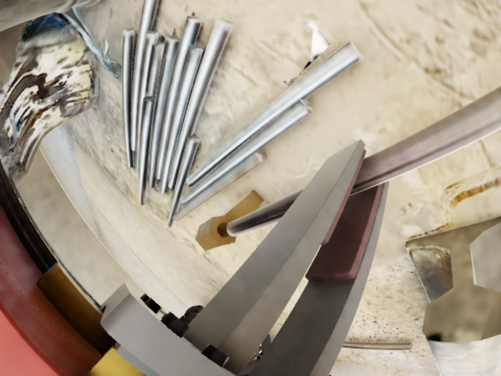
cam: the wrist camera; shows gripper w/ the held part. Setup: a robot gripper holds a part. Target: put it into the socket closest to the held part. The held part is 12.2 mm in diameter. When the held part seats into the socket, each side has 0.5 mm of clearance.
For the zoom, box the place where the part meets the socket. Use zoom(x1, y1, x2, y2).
zoom(170, 180, 270, 280)
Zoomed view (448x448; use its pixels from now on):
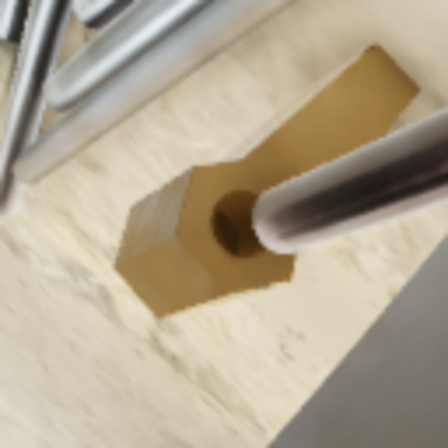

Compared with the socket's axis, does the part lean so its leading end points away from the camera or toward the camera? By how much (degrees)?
away, 2 deg

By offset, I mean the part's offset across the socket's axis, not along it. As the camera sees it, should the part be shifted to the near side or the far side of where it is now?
the near side

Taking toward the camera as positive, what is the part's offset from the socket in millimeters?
-3.2 mm

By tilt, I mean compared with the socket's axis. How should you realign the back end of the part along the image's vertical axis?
Tilt it up

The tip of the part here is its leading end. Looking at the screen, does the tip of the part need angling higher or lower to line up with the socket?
Lower

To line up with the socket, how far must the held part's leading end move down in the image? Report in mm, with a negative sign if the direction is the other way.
-2.4

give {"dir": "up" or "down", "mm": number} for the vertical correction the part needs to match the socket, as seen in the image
{"dir": "up", "mm": 2.4}

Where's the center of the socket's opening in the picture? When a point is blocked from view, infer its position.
(243, 224)

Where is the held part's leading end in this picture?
(280, 221)

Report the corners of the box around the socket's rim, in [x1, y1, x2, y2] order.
[211, 189, 274, 258]

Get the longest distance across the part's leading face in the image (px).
67 px

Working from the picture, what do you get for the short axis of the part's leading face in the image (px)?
58 px

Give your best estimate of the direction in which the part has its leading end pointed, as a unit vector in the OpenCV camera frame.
[-0.51, 0.32, 0.80]

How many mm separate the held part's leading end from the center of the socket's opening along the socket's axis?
7.6 mm

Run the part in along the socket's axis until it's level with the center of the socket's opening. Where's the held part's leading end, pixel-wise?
(262, 229)

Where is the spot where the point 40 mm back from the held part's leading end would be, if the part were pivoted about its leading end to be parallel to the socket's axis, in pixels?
(401, 165)
